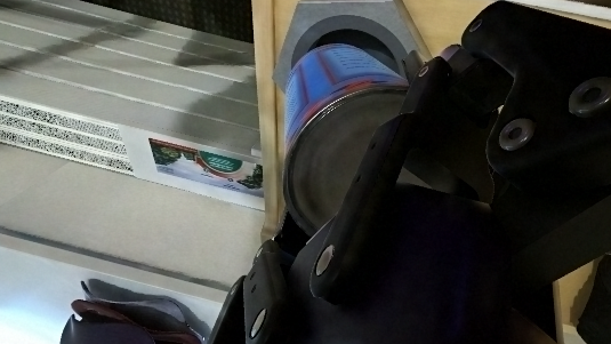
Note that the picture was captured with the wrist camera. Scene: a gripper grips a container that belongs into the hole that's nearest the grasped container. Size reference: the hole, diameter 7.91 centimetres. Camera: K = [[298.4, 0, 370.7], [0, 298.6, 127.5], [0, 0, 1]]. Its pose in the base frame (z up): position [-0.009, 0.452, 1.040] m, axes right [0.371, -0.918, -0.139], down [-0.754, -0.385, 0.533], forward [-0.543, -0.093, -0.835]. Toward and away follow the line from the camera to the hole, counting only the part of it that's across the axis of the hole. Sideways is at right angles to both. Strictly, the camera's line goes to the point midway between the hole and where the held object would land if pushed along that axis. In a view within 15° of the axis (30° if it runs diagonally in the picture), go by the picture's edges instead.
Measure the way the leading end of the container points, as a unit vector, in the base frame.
[-0.28, 0.30, -0.91]

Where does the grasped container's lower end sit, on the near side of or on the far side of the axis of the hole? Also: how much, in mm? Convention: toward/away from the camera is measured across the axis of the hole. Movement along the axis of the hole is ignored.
Far side, 3.5 mm

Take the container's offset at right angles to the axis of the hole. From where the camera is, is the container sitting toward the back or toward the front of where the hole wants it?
back
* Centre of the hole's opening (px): (350,79)
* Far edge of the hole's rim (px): (332,115)

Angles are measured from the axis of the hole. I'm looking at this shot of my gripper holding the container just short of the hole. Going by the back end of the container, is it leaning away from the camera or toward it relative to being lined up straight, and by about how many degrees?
Toward the camera, 18.7°

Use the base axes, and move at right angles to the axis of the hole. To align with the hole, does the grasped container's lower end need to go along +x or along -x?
+x
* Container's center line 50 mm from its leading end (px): (350,120)

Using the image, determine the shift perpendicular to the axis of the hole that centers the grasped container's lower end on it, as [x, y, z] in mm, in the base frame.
[3.2, -3.8, 0.0]

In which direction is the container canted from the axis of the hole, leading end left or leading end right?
Left
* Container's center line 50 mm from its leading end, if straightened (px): (318,132)
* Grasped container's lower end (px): (337,95)
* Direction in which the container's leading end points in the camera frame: [-0.25, -0.39, 0.89]
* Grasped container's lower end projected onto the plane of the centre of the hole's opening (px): (345,80)
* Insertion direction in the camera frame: [0.14, -0.53, 0.83]

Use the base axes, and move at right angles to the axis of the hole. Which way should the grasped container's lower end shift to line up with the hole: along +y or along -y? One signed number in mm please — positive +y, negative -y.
-3.8
